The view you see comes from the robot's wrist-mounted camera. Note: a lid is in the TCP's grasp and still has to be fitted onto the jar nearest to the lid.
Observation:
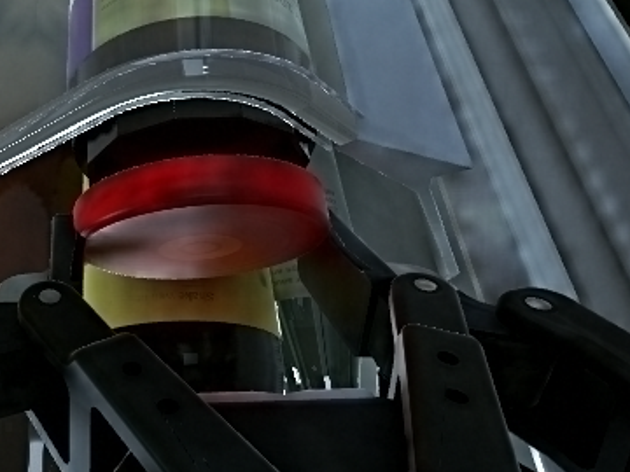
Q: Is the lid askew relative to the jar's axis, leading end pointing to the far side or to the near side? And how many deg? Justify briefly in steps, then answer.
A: If it were straight, the lid would be seen about 66° from end-on
It's seen about 69° from end-on
Its rear end leans 69 - 66 = 3° to the far side, so its leading end points to the near side
Final answer: 3 degrees to the near side
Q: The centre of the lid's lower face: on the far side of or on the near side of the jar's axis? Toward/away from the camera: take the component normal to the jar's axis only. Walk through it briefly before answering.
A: Leading end at (195, 207), jar at (194, 177)
Gap along the axis ≈ 6.5 mm
Pushed straight on, it lands at (192, 185)
Its miss has a component of 8.0 px to the far side
Scale that way ≈ 1.69 px/mm
Offset = 8.0 / 1.69 = 4.7 mm
Final answer: far side
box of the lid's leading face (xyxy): [73, 153, 322, 245]
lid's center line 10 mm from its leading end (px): (199, 244)
